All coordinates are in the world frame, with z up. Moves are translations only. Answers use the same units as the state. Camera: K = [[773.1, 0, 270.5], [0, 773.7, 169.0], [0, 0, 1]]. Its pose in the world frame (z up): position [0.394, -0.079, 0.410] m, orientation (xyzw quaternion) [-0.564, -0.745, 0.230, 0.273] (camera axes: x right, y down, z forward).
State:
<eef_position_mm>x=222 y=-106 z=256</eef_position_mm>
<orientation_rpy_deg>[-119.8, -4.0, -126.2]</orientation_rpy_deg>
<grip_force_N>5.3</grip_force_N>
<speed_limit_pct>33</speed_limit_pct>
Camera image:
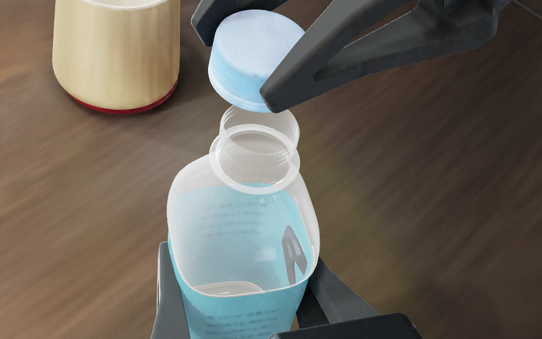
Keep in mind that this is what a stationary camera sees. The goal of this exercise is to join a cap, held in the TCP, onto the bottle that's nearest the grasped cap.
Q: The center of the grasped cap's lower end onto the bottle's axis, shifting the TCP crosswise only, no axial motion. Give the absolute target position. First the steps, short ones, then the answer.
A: Now at x=222 y=-106 z=256
Move by x=0 y=5 z=0
x: 222 + 0 = 222
y: -106 + 5 = -101
z: 256 + 0 = 256
Answer: x=222 y=-101 z=256
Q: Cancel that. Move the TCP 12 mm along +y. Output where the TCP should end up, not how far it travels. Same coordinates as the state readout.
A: x=222 y=-94 z=256
